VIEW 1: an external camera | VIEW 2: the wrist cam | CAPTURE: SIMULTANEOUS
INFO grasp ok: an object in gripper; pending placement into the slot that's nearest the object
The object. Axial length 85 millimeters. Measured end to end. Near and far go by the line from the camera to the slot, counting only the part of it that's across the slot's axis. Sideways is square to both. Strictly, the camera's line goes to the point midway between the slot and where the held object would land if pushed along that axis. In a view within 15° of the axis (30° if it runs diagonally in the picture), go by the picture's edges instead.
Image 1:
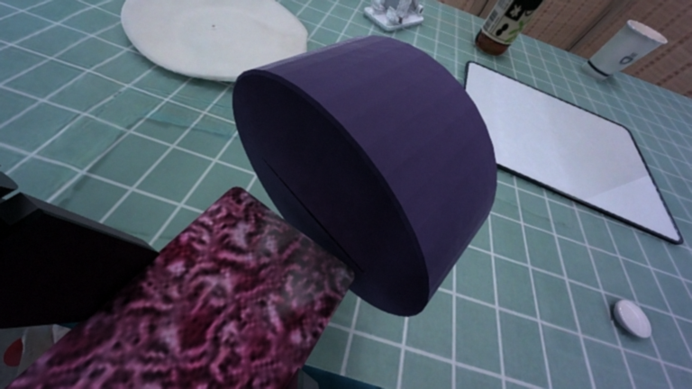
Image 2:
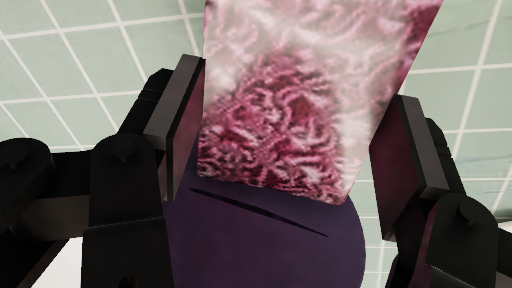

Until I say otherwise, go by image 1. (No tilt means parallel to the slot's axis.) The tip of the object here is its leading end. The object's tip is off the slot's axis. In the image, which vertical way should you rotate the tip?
Down

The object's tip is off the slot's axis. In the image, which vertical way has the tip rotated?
Up

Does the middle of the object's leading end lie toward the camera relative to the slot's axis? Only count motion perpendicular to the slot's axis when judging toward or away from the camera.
No

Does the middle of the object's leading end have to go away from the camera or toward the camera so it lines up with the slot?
Toward

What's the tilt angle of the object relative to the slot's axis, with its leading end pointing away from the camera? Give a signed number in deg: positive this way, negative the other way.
2

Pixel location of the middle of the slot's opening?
(309, 212)

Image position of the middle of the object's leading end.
(295, 227)

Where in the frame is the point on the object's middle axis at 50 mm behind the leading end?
(171, 374)

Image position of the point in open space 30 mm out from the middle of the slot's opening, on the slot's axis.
(229, 272)

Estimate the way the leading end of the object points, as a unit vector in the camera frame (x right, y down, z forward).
[0.54, -0.70, 0.47]

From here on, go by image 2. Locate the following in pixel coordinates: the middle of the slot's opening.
(260, 211)

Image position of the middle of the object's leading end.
(269, 190)

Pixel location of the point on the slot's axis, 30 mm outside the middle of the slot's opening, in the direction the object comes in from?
(294, 164)

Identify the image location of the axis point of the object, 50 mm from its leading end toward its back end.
(298, 82)

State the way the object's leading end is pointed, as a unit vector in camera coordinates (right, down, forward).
[-0.14, 0.71, 0.69]

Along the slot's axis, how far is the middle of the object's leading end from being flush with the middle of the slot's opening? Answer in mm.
6 mm

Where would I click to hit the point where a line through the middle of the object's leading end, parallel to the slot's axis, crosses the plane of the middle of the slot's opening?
(264, 198)

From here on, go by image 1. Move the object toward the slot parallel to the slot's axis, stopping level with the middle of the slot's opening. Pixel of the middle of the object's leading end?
(307, 218)

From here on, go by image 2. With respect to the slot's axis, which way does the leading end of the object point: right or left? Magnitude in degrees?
Right, 13 deg
